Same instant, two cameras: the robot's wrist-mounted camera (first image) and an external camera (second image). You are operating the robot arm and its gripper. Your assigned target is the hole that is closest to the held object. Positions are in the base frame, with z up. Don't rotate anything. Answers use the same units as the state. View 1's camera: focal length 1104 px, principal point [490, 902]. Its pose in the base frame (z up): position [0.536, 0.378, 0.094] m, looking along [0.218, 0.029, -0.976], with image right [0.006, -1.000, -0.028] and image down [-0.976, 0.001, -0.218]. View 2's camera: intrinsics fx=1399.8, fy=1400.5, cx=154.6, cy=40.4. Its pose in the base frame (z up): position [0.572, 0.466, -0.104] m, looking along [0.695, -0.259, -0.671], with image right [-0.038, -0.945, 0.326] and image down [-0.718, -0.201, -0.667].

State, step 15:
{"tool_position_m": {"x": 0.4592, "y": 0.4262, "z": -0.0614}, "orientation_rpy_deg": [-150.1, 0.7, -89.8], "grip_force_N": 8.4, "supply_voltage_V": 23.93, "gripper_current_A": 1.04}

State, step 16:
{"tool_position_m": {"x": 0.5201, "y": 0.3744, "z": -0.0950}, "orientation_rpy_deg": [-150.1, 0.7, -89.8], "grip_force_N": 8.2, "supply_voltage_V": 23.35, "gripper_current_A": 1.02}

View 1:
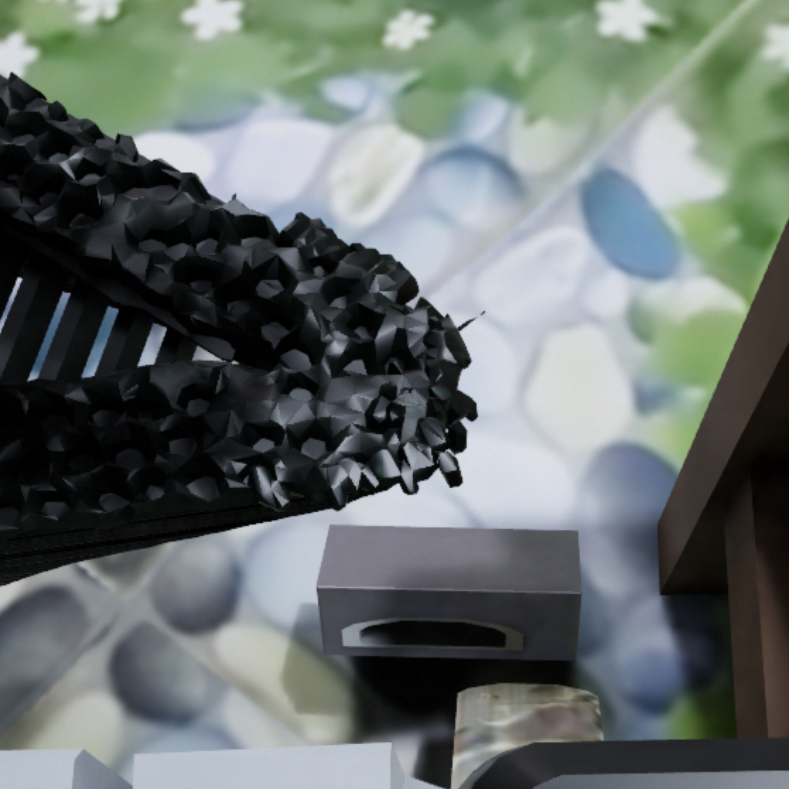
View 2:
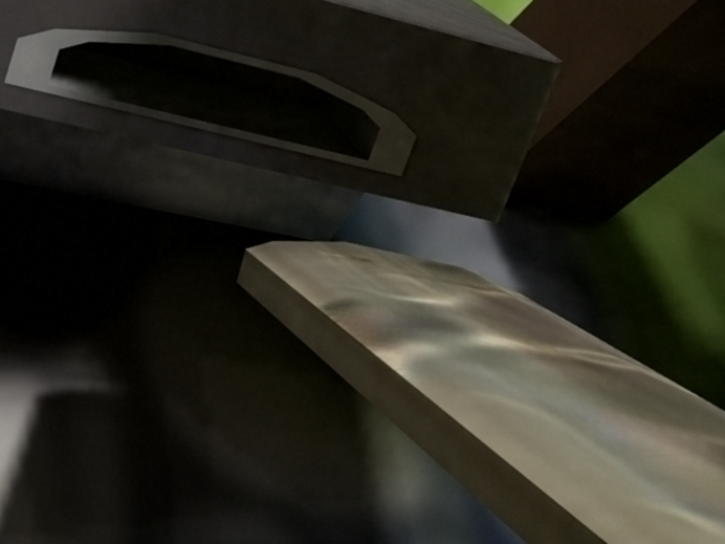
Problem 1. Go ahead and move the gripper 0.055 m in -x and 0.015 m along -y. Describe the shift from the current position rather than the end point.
{"x": -0.0550, "y": -0.0150, "z": 0.0000}

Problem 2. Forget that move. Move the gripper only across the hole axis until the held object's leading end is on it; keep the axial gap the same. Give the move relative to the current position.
{"x": 0.0101, "y": 0.0307, "z": 0.0181}
